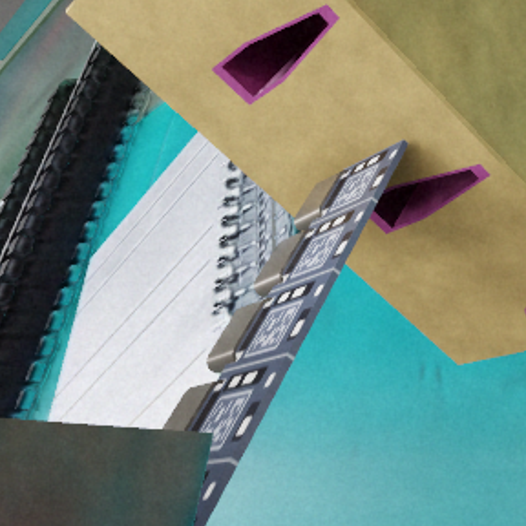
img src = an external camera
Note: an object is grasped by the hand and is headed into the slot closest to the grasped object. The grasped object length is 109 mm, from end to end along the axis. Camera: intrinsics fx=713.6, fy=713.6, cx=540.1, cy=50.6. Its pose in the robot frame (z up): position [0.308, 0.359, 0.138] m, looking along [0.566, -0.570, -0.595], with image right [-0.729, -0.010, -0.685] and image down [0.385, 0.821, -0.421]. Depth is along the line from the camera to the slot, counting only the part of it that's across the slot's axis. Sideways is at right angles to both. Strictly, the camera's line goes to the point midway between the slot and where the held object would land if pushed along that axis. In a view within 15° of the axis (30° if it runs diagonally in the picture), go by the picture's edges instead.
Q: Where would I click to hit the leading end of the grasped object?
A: [366, 161]

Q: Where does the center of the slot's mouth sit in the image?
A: [423, 196]

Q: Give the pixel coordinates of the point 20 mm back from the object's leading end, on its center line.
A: [301, 275]

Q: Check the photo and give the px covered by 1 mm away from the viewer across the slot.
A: 3.9

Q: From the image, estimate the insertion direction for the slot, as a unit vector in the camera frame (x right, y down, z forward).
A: [0.29, -0.57, 0.77]

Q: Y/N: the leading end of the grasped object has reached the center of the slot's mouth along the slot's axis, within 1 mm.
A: yes

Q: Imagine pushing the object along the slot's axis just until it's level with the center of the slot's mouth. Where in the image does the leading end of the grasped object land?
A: [368, 158]

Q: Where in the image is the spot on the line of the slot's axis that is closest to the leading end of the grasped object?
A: [422, 198]

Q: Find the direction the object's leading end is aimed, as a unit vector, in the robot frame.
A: [0.01, -0.94, -0.34]

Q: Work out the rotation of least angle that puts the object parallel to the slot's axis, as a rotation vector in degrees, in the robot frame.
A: [4, 0, 0]

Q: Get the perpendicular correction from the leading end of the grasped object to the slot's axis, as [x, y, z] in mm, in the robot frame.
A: [-2.9, 4.0, -8.9]

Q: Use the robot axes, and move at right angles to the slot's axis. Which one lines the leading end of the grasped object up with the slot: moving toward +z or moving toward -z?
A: -z

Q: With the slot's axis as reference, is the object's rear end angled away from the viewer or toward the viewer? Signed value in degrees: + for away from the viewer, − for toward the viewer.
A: 1.1
